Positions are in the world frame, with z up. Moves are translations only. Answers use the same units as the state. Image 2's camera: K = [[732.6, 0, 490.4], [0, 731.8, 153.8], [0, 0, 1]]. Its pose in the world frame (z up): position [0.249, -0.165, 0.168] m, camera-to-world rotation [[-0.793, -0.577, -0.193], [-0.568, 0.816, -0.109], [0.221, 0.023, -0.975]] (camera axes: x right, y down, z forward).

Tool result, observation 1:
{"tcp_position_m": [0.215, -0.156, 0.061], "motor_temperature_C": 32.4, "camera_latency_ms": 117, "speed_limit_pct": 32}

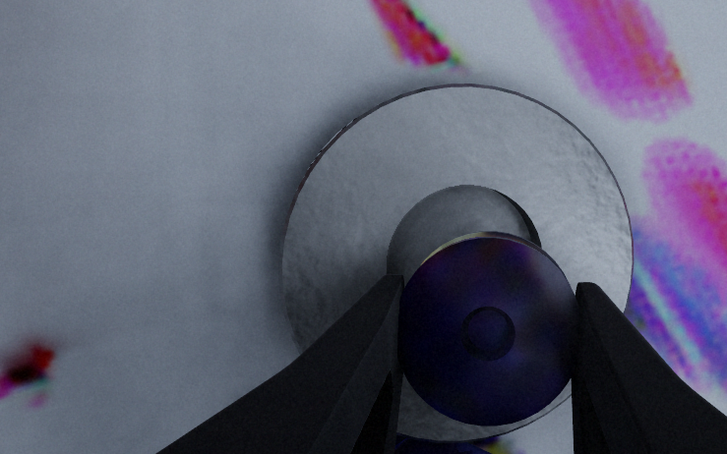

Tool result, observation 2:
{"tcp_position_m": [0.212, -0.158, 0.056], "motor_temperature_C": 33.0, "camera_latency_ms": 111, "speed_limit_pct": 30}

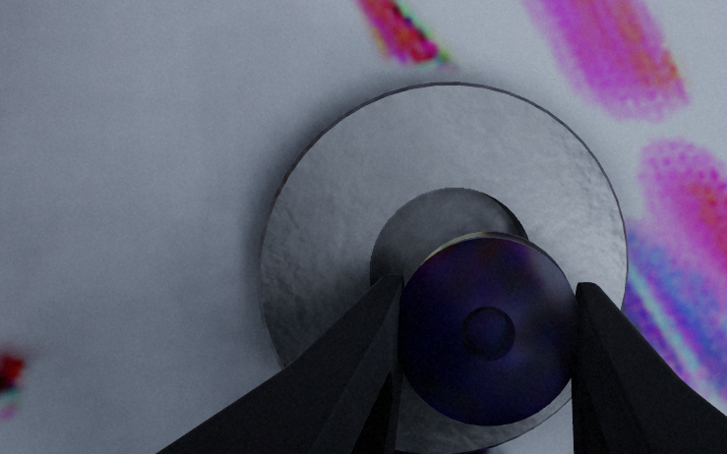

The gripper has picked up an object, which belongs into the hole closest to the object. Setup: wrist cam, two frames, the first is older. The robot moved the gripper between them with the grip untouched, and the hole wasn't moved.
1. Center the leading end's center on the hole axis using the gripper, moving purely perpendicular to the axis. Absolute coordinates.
[0.219, -0.160, 0.056]

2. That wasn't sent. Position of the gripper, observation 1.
[0.215, -0.156, 0.061]

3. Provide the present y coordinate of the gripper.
-0.158 m
